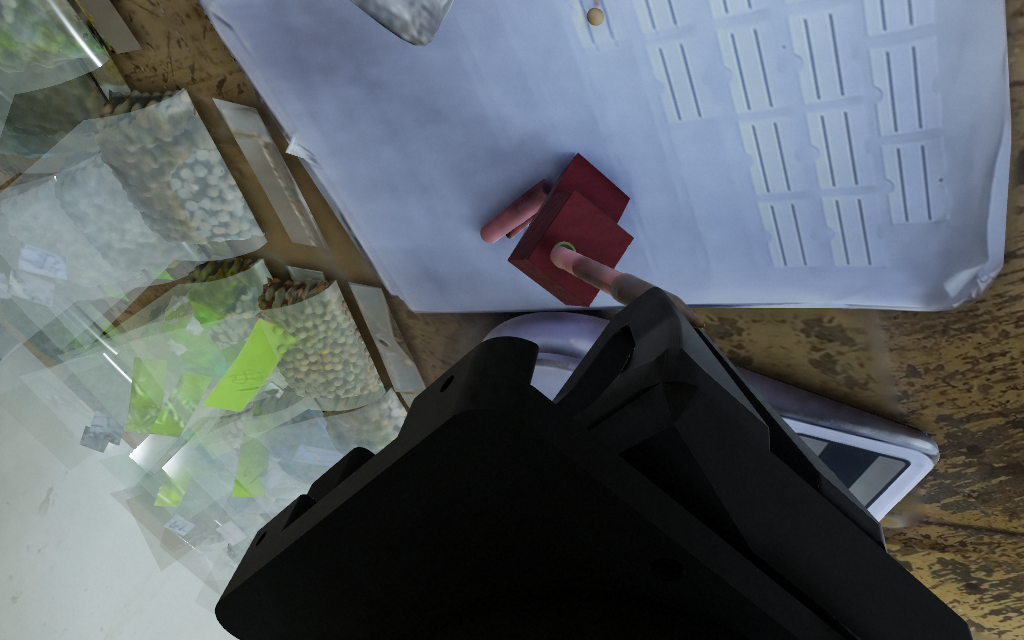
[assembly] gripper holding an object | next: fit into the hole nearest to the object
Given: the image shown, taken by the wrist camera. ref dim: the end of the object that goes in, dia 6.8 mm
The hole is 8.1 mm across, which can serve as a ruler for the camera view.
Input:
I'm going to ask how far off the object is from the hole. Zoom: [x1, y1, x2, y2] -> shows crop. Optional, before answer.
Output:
[500, 210, 600, 310]
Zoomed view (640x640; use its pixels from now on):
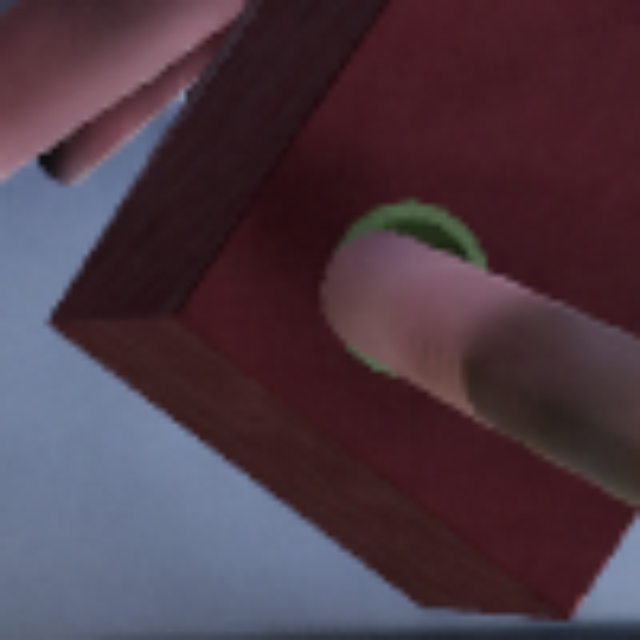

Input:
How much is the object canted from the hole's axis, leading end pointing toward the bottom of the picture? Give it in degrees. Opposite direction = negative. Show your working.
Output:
Leading end at [375, 289]
30 mm back along its center line: [522, 363]
If it were straight, that would be at [597, 275]
The difference has a component of 82.8 px toward the bottom of the picture
At about 20.12 px/mm, that's 82.8 / 20.12 = 4.1 mm
Its back end leans asin(4.1 / 30) = 8° that way, so its leading end points toward the top of the picture
So: -8

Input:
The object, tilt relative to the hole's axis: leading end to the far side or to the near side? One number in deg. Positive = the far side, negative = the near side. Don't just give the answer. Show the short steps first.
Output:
Leading end at [375, 289]
30 mm back along its center line: [522, 363]
If it were straight, that would be at [597, 275]
The difference has a component of 75.4 px to the near side
At about 18.48 px/mm, that's 75.4 / 18.48 = 4.1 mm
Its back end leans asin(4.1 / 30) = 8° that way, so its leading end points to the far side
So: 8

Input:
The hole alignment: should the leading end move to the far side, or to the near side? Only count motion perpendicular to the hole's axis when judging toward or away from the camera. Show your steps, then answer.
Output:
Leading end at [375, 289], hole at [409, 289]
Gap along the axis ≈ 3.0 mm
Pushed straight in, it lands at [356, 291]
Its miss has a component of 53.0 px to the near side
Scale that way ≈ 16.64 px/mm
Offset = 53.0 / 16.64 = 3.2 mm
So: Far side

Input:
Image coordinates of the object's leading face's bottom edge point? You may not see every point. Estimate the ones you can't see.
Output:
[377, 350]

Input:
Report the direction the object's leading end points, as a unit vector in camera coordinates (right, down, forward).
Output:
[-0.19, -0.20, 0.96]

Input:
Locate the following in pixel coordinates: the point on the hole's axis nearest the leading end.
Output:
[429, 288]

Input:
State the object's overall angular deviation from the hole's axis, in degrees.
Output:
11 degrees
